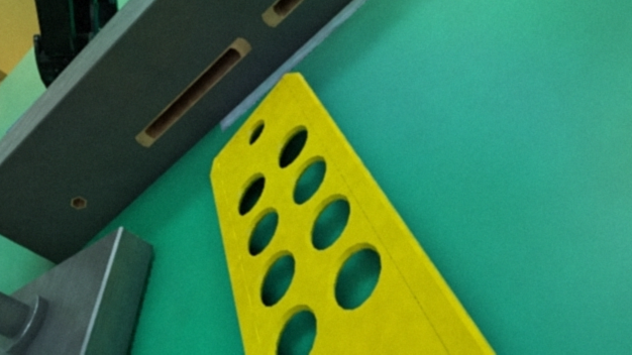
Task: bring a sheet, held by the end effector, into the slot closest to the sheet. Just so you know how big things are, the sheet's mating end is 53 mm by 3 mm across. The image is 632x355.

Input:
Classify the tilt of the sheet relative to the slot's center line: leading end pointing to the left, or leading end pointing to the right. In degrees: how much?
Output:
Left, 3.4 degrees
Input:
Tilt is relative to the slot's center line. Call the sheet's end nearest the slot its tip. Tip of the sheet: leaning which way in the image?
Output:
Left
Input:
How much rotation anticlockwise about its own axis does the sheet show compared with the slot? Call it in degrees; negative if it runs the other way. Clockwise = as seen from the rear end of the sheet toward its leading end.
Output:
5.5
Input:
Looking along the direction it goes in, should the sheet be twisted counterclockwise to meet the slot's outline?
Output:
No.
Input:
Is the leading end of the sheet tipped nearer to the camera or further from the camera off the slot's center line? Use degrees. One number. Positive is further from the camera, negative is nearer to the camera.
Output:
6.8
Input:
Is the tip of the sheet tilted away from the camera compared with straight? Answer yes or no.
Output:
yes
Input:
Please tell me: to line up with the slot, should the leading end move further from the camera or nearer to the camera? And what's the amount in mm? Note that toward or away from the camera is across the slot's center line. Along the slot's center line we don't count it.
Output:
Further, 3 mm
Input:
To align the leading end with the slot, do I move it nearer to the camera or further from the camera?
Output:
Further
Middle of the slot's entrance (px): (191, 94)
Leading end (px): (251, 118)
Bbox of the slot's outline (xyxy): [143, 45, 242, 139]
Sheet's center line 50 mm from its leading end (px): (277, 184)
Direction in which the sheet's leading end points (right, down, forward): [-0.17, -0.44, 0.88]
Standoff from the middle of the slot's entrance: 30 mm
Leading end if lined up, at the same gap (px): (193, 132)
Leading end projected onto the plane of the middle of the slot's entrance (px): (243, 82)
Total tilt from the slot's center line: 7.6 degrees
